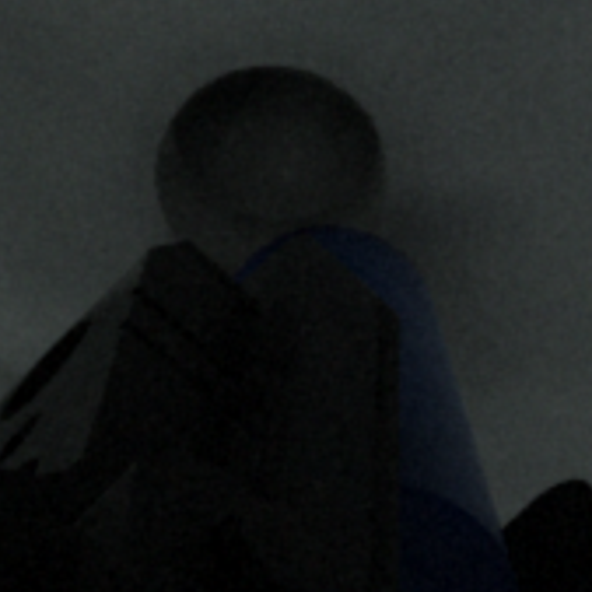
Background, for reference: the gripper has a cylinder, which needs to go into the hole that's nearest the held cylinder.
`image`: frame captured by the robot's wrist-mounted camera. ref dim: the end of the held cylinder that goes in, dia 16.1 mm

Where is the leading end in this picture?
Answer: [326, 329]

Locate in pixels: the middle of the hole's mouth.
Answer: [271, 177]

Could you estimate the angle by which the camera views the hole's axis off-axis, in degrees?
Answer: 19 deg

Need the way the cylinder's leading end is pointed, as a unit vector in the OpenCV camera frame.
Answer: [-0.13, -0.19, 0.97]

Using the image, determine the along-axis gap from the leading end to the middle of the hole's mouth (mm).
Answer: 4.6 mm

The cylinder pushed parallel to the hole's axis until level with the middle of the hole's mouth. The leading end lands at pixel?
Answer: [327, 305]

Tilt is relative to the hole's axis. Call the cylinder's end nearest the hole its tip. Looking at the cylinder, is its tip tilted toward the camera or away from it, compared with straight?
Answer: away

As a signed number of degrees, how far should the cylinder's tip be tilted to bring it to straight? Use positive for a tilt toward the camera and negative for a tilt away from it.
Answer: +5°

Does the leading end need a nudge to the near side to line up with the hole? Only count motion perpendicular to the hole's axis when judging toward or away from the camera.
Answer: Yes

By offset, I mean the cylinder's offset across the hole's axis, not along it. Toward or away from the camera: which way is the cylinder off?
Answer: Away from the camera
